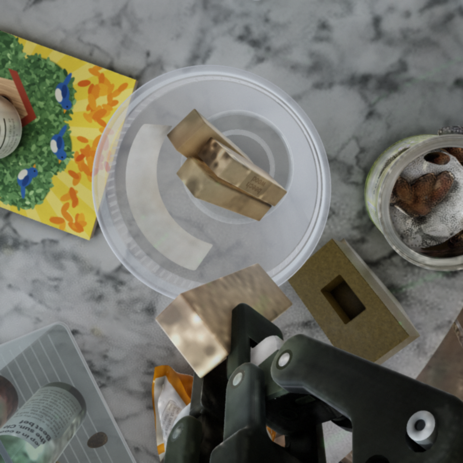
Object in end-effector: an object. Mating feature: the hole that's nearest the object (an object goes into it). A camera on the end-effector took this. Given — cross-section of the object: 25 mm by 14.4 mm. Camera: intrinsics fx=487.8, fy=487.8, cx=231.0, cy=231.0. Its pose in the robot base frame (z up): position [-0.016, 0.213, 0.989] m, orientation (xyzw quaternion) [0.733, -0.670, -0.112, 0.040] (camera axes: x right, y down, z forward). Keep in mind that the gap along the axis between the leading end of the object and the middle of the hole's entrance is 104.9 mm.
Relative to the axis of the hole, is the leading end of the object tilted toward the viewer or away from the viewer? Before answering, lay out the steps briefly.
Leading end at (264, 292)
50 mm back along its center line: (220, 318)
If it were straight, that would be at (202, 284)
The difference has a component of 19.7 px toward the viewer
At about 2.21 px/mm, that's 19.7 / 2.21 = 8.9 mm
Its rear end leans asin(8.9 / 50) = 10° that way, so its leading end points away from the viewer
Final answer: away

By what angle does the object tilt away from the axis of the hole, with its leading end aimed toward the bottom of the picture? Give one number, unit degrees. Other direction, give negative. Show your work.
Leading end at (264, 292)
50 mm back along its center line: (220, 318)
If it were straight, that would be at (202, 284)
The difference has a component of 31.2 px toward the bottom of the picture
At about 2.71 px/mm, that's 31.2 / 2.71 = 11.5 mm
Its rear end leans asin(11.5 / 50) = 13° that way, so its leading end points toward the top of the picture
Final answer: -13

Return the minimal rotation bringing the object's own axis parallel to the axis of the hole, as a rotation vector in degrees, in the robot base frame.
[-11, 12, -3]

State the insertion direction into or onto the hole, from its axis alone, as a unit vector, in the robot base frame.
[-0.30, -0.47, -0.83]

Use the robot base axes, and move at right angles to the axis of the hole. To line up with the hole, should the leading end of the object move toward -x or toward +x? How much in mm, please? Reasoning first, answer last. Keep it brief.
Move toward the bottom of the picture ≈ -2.5 mm, along [-0.94, 0.03, 0.33]
Move away from the viewer ≈ 0.2 mm, along [-0.12, 0.88, -0.45]
x: -2.5 × -0.94 + 0.2 × -0.12 = 2.3 mm
Final answer: +x, 2.3 mm

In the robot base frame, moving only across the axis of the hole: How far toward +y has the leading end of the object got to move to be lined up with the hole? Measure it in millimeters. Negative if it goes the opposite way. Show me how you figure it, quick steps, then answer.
Move toward the bottom of the picture ≈ -2.5 mm, along [-0.94, 0.03, 0.33]
Move away from the viewer ≈ 0.2 mm, along [-0.12, 0.88, -0.45]
y: -2.5 × 0.03 + 0.2 × 0.88 = 0.1 mm
Final answer: 0.1

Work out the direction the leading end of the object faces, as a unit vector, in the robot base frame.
[-0.09, -0.30, -0.95]

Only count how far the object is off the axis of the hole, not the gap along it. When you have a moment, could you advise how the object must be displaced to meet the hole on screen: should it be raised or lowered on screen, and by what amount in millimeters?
Raised, 2.5 mm

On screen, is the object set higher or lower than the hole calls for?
lower
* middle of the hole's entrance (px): (342, 299)
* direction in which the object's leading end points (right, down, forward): [0.39, -0.08, 0.92]
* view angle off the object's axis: 22°
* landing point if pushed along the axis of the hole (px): (342, 303)
